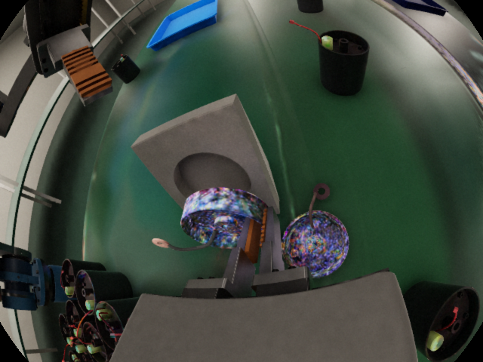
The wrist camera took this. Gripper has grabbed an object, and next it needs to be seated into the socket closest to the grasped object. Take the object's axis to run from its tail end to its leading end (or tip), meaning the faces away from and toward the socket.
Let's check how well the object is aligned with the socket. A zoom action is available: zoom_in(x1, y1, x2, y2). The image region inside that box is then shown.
zoom_in(130, 90, 350, 310)
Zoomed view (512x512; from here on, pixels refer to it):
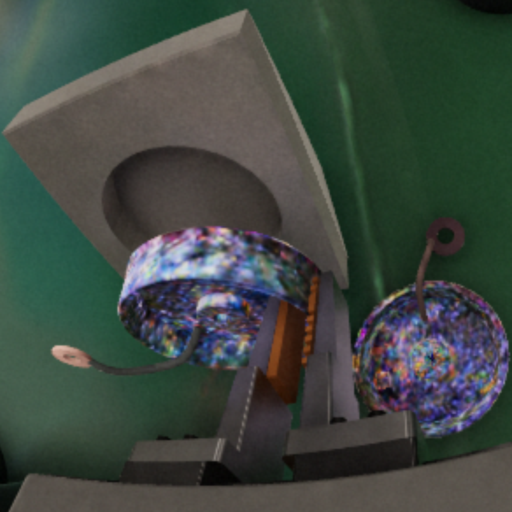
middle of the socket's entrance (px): (189, 221)
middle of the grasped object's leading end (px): (226, 285)
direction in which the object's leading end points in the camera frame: [0.06, -0.75, 0.66]
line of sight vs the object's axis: 59 deg
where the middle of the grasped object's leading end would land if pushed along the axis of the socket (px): (237, 221)

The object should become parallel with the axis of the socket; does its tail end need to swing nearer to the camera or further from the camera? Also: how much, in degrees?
4 deg nearer

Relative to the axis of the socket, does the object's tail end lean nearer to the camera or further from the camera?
further

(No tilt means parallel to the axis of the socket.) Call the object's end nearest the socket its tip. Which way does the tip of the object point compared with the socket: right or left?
Left

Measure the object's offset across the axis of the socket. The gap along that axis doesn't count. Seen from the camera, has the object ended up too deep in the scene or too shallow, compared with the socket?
Too shallow

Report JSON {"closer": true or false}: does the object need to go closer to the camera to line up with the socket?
{"closer": false}
